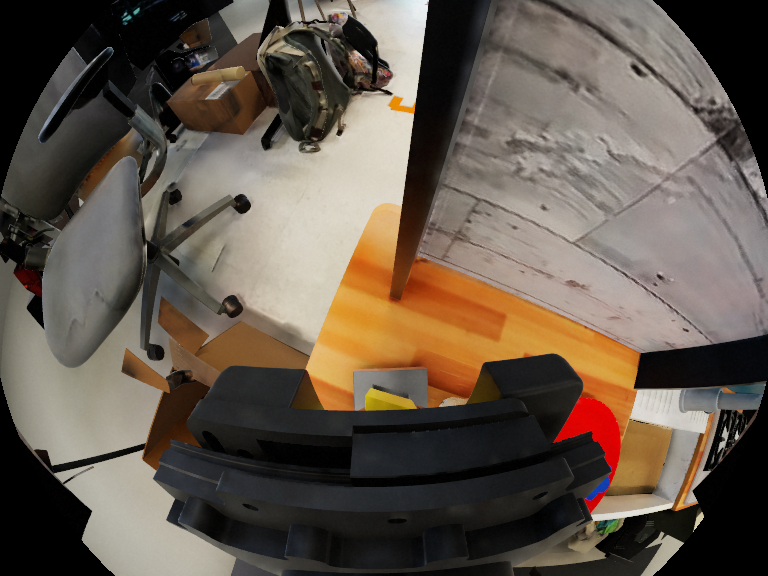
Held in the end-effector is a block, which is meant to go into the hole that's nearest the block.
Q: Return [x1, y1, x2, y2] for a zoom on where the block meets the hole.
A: [320, 310, 470, 460]
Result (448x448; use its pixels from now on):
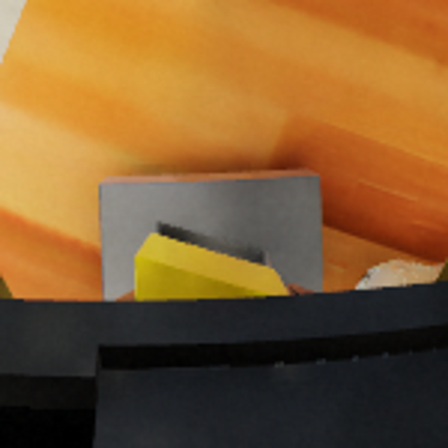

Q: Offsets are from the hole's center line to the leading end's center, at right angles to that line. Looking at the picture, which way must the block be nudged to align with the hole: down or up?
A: Down
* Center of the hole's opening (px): (215, 310)
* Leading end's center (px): (215, 336)

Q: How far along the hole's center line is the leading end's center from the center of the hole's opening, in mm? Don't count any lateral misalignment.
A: Can't tell exactly from nearly end-on: about 39 to 63 mm. A side view would help.
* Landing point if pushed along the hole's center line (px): (211, 292)

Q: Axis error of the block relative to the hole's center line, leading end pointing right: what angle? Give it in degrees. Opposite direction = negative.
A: 1

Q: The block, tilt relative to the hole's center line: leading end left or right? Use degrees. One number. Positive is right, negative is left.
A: 1
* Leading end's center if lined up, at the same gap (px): (220, 357)
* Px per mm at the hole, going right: 3.7
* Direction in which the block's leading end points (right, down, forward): [0.02, 0.27, 0.96]
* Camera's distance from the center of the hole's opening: 22.9 cm
